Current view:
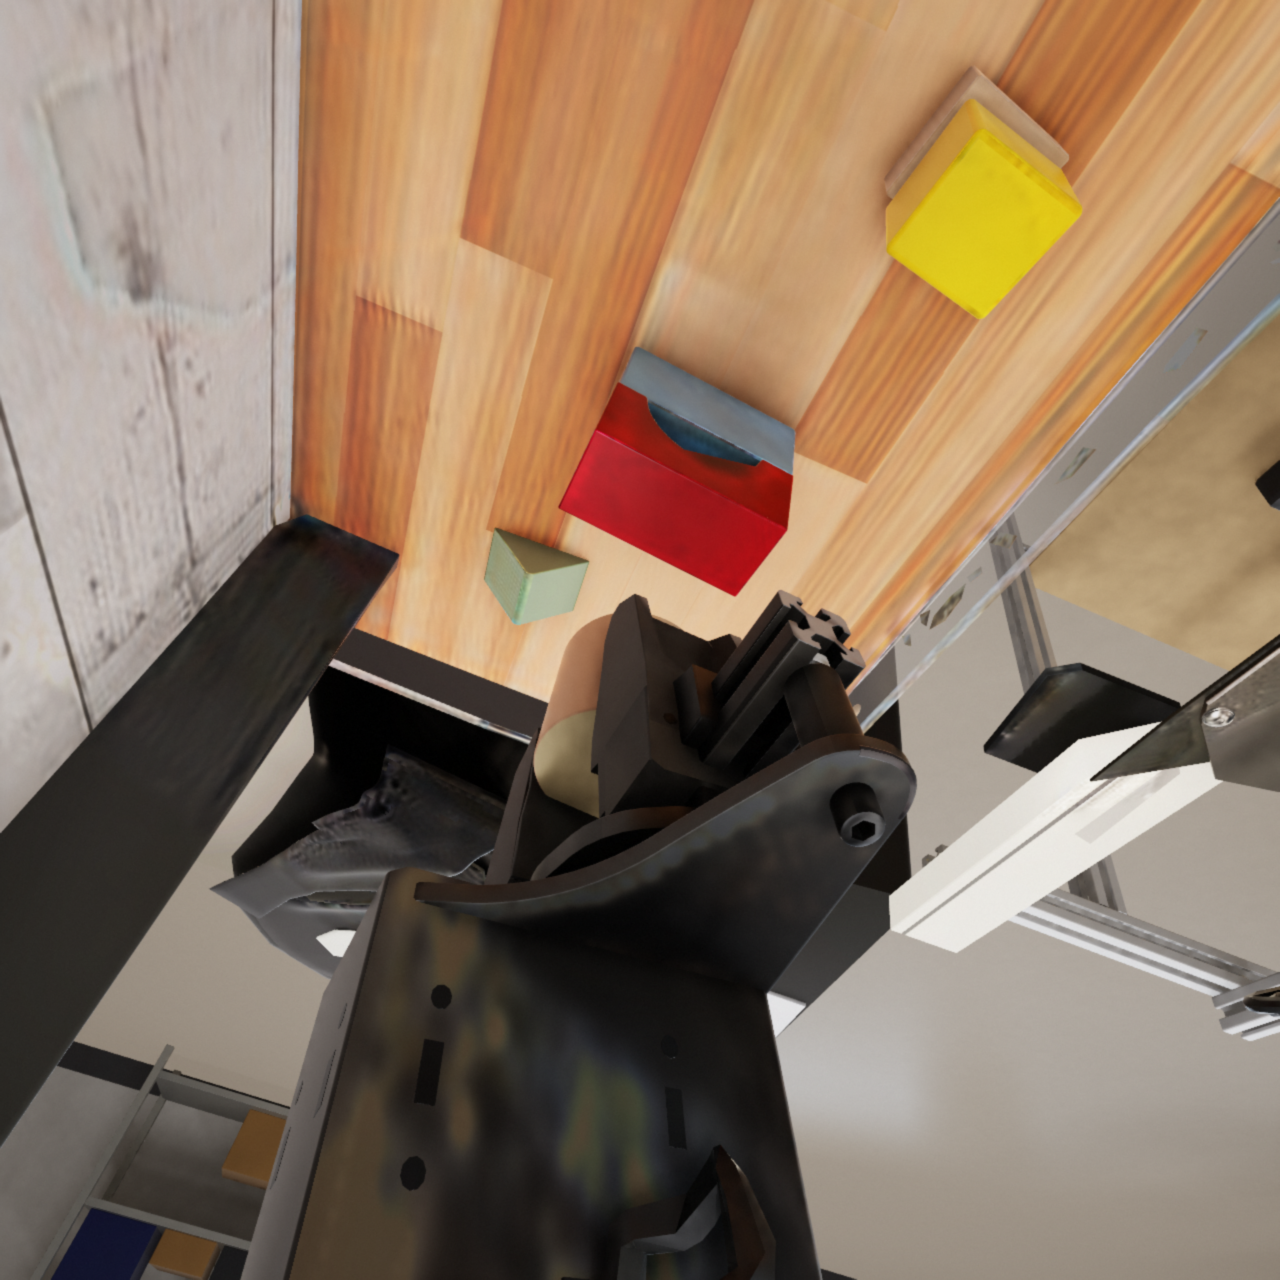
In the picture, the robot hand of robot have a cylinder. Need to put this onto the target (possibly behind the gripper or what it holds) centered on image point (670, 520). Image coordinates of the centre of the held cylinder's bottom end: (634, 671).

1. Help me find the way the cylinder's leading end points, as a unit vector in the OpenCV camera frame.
[0.10, -0.58, 0.81]

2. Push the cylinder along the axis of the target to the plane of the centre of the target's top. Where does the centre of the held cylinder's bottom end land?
(686, 473)

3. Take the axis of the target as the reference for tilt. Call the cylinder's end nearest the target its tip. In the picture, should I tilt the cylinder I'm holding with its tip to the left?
No

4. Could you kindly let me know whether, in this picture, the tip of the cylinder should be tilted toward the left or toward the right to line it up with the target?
The tip should be tilted toward the right.

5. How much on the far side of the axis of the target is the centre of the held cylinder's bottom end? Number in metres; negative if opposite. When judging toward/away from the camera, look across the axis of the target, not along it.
-0.0161

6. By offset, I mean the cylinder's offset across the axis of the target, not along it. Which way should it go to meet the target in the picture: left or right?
Left

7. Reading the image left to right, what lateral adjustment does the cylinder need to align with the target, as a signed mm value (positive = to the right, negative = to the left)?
-1.0 mm

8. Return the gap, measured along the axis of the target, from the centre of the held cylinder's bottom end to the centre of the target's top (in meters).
0.0752 m

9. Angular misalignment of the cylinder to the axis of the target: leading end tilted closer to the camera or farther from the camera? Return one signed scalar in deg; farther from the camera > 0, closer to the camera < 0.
9

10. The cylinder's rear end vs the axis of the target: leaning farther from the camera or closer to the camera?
Closer
